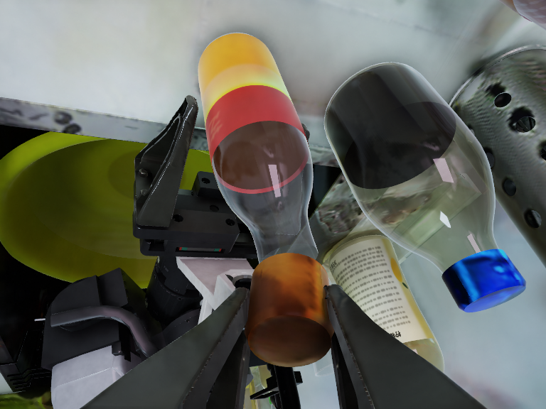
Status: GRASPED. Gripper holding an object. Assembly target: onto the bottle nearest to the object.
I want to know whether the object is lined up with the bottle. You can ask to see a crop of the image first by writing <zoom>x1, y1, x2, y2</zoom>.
<zoom>210, 210, 390, 390</zoom>
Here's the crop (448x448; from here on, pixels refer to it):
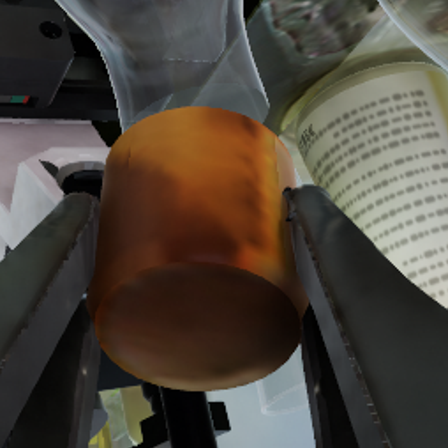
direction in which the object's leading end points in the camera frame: [0.05, -0.54, 0.84]
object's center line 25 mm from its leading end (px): x=197, y=308
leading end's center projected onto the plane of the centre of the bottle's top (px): x=185, y=128
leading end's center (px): x=199, y=179
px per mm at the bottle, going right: 5.7
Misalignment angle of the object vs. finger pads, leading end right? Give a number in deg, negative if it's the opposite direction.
0.2
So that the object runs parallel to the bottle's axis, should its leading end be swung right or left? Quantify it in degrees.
left, 11.1°
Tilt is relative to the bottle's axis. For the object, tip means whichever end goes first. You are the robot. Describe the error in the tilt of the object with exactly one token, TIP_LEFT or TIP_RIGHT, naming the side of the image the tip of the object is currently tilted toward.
TIP_RIGHT
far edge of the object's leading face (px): x=210, y=244
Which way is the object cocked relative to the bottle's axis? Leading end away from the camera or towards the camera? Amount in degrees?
away, 21.8°
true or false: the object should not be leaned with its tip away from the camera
true
